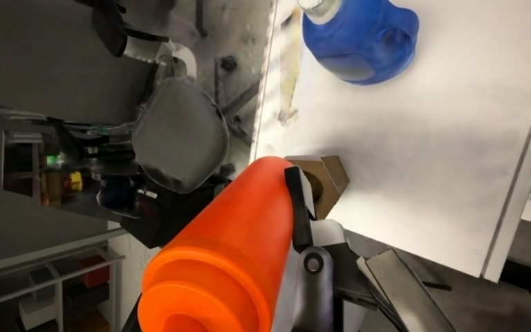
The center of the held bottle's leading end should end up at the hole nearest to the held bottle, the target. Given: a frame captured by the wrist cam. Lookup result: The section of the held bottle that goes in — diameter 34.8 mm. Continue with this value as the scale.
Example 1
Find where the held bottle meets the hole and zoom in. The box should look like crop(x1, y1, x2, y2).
crop(110, 30, 410, 330)
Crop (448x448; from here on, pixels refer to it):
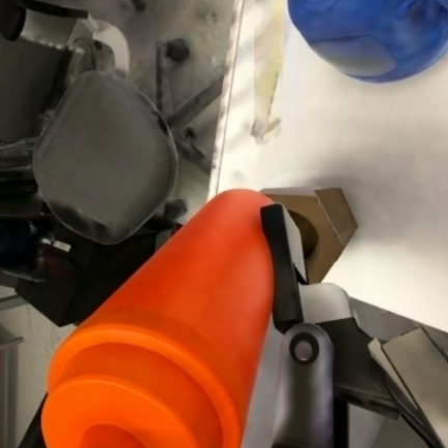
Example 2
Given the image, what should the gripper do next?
Swing the held bottle's rear end 10° toward the top of the picture, pivoting on its leading end. Shift the held bottle 12 mm to the right and 16 mm toward the bottom of the picture. Then slide it straight in.
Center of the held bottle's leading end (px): (243, 230)
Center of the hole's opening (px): (282, 245)
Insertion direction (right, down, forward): [0.20, -0.11, 0.97]
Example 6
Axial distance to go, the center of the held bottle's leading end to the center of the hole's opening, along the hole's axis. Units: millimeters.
Unclear from nearly end-on: probably 44 to 64 mm. A look from the side would settle it.
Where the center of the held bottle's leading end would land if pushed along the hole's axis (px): (259, 213)
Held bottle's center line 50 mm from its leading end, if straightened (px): (208, 268)
